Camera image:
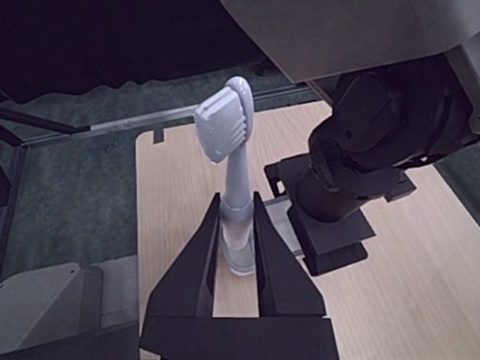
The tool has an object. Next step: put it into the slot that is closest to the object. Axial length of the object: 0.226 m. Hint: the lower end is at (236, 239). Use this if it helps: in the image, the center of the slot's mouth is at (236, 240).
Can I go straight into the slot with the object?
No. Tilt the object's rear end 3 degrees up in the image, pivoting on its lower end. Move the object 1.8 mm up in the image. Then push it straight in.
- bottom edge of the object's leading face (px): (236, 250)
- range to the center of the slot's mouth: 27.9 cm
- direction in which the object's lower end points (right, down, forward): [-0.01, 0.42, 0.91]
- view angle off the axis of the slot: 12 degrees
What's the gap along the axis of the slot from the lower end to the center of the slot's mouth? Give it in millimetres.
Hard to tell from nearly end-on: probably 2 to 31 mm. A side view would settle it.
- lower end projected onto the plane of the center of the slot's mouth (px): (236, 241)
